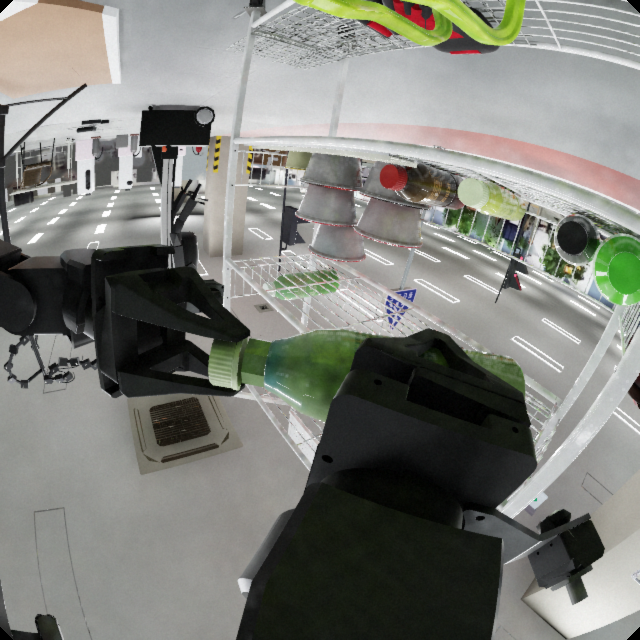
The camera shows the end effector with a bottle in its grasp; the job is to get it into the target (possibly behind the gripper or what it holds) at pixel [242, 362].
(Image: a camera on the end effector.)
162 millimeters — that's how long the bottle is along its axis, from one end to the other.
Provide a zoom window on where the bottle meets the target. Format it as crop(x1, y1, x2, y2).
crop(220, 300, 370, 450)
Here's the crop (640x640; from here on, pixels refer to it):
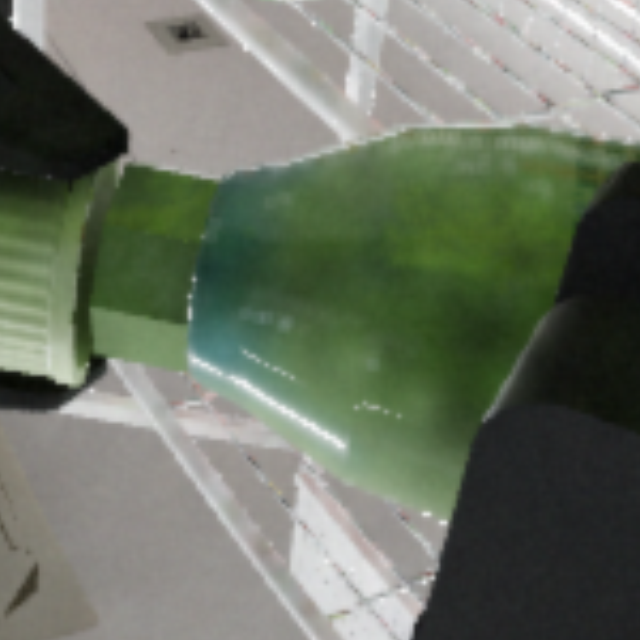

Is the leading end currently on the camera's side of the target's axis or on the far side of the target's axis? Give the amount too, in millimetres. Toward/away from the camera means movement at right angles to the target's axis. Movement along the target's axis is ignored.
Hard to tell from this view: probably between 9.0 mm to the camera's side and 7.0 mm to the far side. I'd look again from closer, or from another side.

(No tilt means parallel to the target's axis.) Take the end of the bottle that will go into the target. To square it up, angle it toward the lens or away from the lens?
Toward the lens

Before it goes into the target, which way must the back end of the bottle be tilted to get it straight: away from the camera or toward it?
The back end must be tilted 4° away from the camera.

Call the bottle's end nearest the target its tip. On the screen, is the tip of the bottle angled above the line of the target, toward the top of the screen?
Yes

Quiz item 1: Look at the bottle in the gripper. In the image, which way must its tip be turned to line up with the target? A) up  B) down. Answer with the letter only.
B
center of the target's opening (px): (94, 265)
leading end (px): (117, 255)
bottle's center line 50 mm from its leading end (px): (496, 323)
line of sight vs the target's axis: 81°
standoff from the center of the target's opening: 3.2 mm
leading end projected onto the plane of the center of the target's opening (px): (94, 252)
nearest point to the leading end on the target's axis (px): (118, 268)
